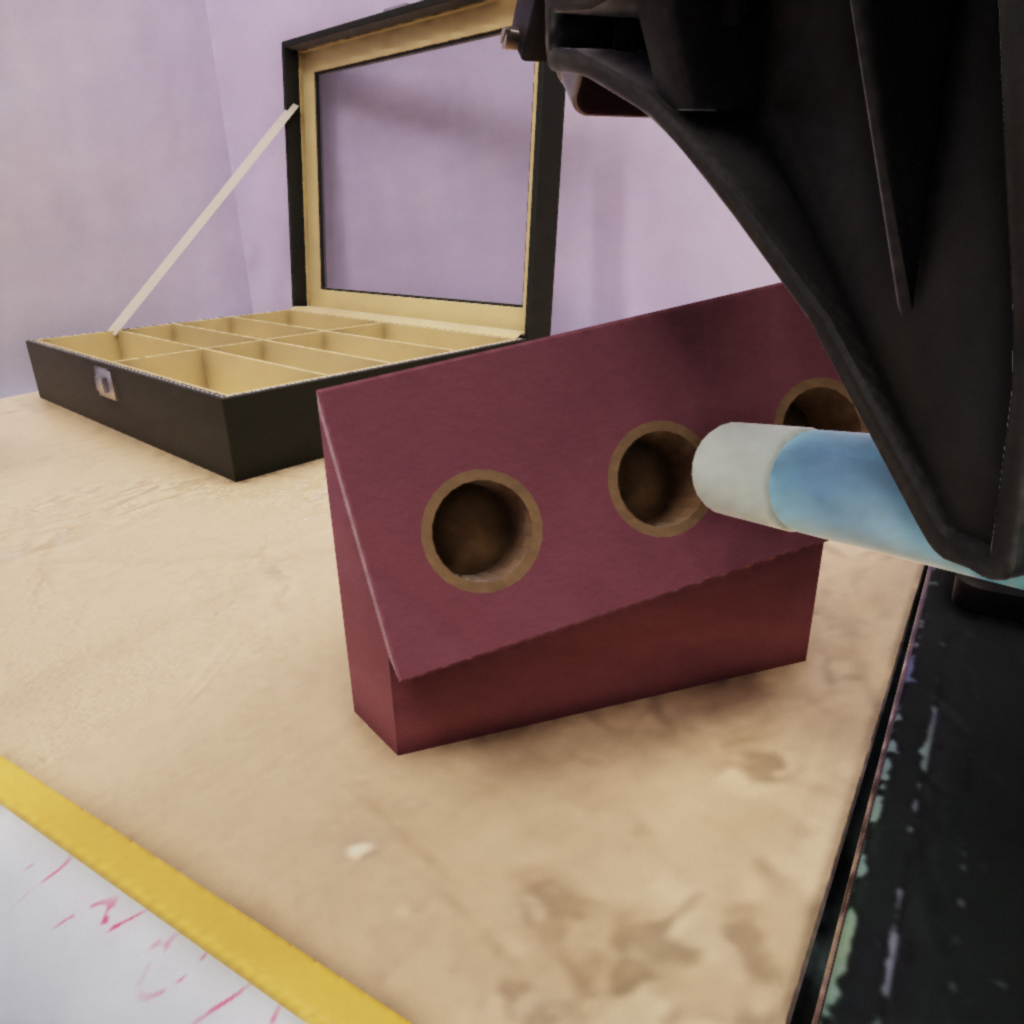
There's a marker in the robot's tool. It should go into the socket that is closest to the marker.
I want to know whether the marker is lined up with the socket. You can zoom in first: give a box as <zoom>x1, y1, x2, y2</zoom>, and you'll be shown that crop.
<zoom>560, 240, 960, 640</zoom>
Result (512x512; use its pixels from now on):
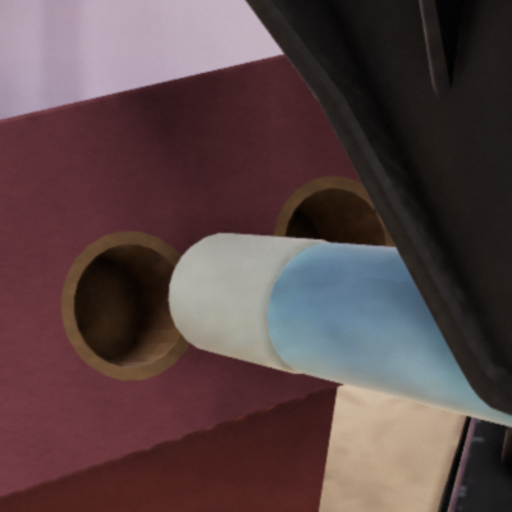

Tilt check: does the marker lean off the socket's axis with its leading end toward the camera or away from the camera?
toward

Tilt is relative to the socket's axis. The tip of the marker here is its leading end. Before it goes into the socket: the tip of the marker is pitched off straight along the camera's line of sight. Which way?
Toward the lens

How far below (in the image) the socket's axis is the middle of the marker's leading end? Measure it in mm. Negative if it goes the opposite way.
-1.0

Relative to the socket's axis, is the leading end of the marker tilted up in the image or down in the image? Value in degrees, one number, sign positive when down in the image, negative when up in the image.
-10

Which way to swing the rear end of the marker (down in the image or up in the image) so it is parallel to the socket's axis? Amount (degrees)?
up, 10 deg

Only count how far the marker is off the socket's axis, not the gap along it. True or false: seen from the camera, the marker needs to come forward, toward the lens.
True

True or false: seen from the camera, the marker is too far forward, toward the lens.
False
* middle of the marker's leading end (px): (213,291)
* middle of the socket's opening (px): (131,305)
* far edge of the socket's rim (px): (187,299)
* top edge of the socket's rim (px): (125,244)
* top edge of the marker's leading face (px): (214,233)
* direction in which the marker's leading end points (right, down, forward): [-0.36, -0.16, 0.92]
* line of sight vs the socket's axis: 25 deg
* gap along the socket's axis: 17.7 mm
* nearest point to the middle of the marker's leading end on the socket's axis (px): (176,301)
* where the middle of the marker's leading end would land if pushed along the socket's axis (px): (165,297)
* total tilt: 12 deg
